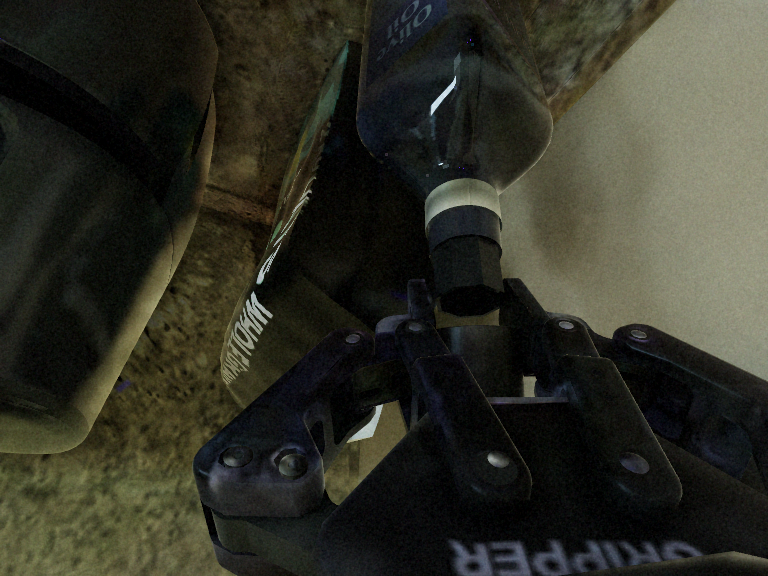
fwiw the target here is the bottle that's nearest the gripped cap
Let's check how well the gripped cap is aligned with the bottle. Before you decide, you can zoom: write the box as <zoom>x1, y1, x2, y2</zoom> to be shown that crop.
<zoom>370, 240, 530, 400</zoom>
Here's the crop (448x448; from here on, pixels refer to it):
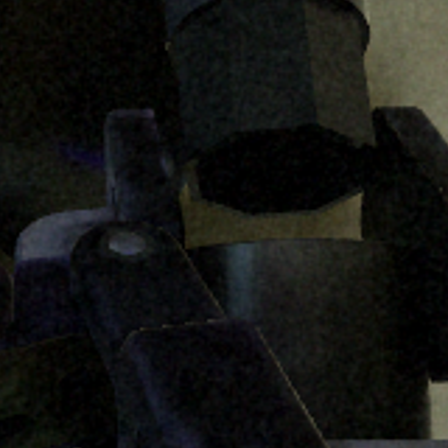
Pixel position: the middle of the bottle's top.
(280, 175)
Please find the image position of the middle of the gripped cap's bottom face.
(288, 257)
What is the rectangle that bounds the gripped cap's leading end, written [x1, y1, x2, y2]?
[162, 237, 419, 274]
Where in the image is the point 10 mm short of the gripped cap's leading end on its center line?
(292, 336)
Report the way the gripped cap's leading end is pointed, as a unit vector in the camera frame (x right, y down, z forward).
[0.00, -0.97, 0.25]
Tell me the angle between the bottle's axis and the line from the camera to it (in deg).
61°
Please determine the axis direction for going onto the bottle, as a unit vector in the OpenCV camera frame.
[0.02, -0.86, 0.51]
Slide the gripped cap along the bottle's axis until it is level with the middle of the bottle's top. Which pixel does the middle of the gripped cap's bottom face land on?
(280, 171)
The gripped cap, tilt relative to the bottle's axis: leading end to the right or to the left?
right
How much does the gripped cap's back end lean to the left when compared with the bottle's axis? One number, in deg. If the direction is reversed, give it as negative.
3
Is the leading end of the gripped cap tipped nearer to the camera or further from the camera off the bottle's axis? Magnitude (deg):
nearer, 16°
